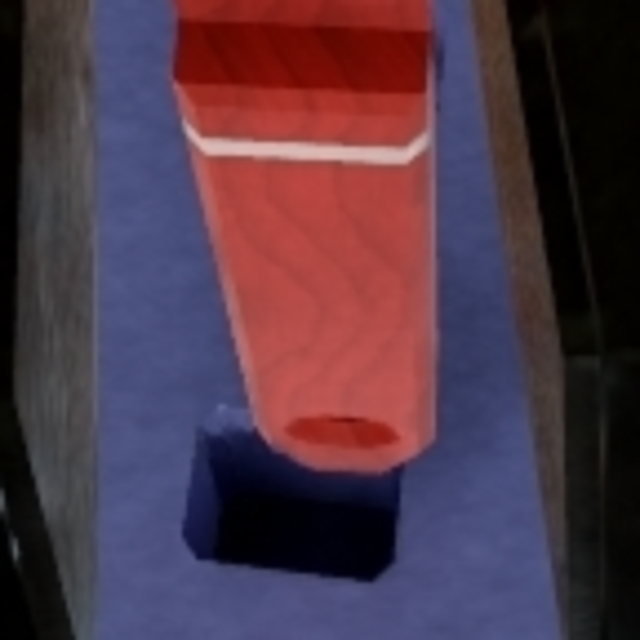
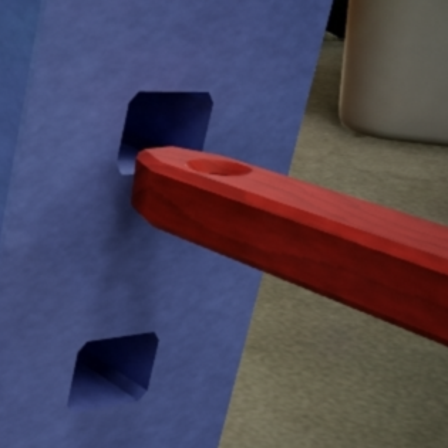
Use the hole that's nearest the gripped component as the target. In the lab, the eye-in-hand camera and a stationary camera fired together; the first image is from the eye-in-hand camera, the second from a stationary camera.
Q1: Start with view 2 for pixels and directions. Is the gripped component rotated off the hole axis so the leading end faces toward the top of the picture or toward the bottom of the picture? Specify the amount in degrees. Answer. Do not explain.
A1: 3.3° down
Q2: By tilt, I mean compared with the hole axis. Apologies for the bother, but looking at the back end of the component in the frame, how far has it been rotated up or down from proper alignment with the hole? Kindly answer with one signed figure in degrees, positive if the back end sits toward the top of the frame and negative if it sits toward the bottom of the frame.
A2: +3.3°
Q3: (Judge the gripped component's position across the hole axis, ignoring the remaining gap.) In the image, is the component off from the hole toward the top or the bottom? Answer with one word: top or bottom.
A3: bottom
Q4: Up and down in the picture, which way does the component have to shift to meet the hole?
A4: Up
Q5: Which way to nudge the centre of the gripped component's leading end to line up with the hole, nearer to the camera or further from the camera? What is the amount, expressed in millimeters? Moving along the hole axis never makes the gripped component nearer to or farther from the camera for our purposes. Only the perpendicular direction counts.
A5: 2.7 mm further
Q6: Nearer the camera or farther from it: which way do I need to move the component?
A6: Farther from it.
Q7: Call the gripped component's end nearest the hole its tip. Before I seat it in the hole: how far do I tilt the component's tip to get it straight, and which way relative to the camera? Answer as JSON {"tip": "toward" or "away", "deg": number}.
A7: {"tip": "toward", "deg": 2.2}
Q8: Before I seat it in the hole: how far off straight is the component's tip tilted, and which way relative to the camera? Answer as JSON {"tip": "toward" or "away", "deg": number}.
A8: {"tip": "away", "deg": 2.2}
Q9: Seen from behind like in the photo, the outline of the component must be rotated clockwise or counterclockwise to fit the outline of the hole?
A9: clockwise
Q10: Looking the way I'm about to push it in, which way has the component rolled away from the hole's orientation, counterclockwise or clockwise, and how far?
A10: Counterclockwise, 3.4°.
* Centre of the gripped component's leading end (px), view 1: [350, 416]
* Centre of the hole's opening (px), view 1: [294, 492]
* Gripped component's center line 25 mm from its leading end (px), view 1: [342, 347]
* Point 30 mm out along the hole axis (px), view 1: [275, 394]
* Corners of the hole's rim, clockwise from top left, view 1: [201, 403], [407, 428], [391, 584], [178, 557]
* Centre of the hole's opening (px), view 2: [165, 133]
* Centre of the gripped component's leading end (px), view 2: [148, 176]
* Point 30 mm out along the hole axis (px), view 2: [286, 181]
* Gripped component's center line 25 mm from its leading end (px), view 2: [247, 212]
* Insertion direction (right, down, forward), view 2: [-0.54, -0.36, 0.76]
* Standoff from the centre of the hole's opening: 3.3 mm
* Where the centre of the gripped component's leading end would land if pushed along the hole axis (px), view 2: [137, 171]
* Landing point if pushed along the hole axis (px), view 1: [351, 426]
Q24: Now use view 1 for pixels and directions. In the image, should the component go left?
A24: Yes
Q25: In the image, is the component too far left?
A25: No
